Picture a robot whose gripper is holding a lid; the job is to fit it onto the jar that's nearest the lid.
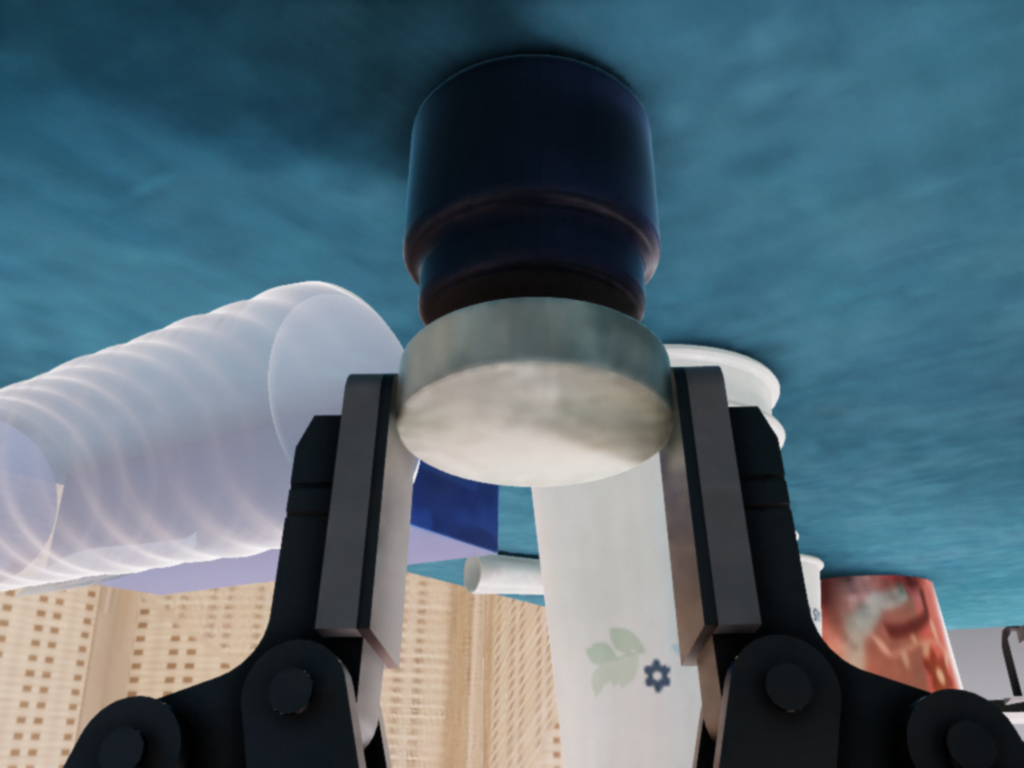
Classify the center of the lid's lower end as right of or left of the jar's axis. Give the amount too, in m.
Right, 0.0003 m
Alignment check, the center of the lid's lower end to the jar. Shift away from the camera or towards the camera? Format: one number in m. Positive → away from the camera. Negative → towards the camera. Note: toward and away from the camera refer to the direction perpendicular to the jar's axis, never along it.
-0.0004
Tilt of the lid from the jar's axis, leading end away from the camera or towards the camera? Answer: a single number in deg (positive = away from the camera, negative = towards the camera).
7
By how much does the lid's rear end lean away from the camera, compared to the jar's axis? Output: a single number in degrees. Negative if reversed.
-7
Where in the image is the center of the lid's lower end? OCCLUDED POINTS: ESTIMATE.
[534, 372]
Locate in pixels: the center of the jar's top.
[531, 321]
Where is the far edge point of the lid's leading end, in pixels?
[534, 432]
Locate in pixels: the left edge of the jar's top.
[419, 322]
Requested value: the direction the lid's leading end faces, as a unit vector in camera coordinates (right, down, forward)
[0.00, -0.87, 0.50]
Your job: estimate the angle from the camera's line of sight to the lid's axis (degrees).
60°
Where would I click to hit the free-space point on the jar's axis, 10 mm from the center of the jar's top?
[531, 381]
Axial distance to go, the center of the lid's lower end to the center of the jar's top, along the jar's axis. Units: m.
0.0083 m
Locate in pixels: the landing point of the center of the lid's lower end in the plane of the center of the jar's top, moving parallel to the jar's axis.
[533, 322]
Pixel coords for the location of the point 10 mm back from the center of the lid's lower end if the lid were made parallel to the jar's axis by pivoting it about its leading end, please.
[534, 435]
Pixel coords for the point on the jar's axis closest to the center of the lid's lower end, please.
[531, 371]
